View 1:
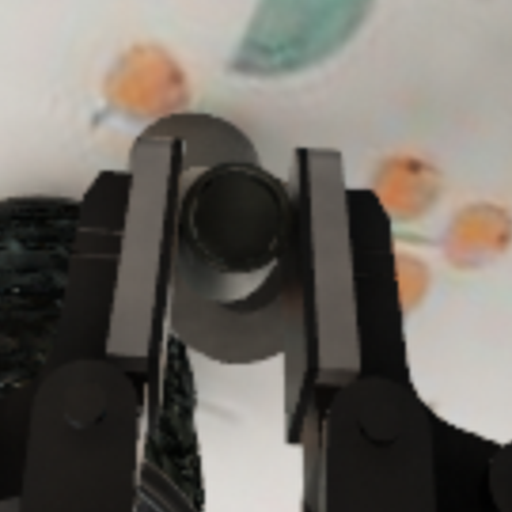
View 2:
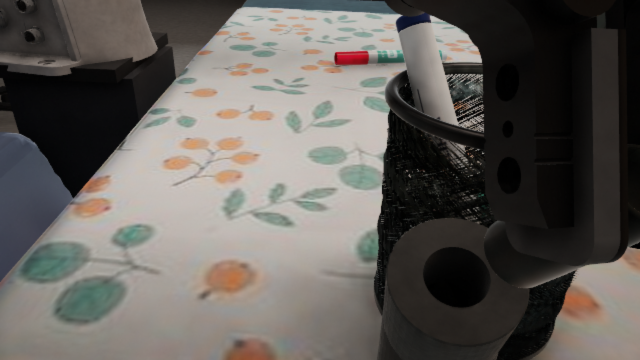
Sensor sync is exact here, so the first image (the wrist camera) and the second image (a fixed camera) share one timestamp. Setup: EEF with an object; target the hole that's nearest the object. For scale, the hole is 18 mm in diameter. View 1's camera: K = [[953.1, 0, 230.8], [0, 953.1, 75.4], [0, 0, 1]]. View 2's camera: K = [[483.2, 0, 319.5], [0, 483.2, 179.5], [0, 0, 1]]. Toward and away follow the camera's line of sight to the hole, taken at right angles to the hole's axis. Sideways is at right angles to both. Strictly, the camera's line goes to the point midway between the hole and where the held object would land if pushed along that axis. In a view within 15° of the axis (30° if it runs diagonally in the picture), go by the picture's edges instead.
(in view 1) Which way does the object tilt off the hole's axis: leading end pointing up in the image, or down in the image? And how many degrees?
down, 7.8°

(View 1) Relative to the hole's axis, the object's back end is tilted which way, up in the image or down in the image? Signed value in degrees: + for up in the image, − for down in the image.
7.8

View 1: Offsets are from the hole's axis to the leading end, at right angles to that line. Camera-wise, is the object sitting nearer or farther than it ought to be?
nearer

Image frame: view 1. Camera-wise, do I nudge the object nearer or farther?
farther

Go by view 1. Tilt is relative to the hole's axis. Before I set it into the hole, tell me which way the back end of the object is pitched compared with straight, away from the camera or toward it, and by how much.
Toward the camera by 18.1°

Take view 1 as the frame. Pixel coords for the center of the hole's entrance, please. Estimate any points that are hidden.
(246, 267)

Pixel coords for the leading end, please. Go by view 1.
(223, 252)

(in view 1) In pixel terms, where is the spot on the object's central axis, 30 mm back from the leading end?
(233, 226)

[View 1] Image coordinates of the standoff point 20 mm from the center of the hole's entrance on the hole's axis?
(280, 282)

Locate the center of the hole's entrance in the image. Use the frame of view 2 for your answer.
(456, 276)

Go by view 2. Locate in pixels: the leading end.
(516, 252)

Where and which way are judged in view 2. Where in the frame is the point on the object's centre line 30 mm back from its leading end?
(608, 204)

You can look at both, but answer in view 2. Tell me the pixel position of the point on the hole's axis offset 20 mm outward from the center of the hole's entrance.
(469, 239)

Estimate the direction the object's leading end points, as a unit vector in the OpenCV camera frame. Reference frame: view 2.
[-0.21, 0.43, 0.88]

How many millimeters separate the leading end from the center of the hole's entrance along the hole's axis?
18 mm

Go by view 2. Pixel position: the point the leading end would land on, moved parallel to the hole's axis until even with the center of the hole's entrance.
(499, 283)

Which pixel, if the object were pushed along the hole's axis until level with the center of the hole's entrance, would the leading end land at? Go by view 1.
(197, 242)
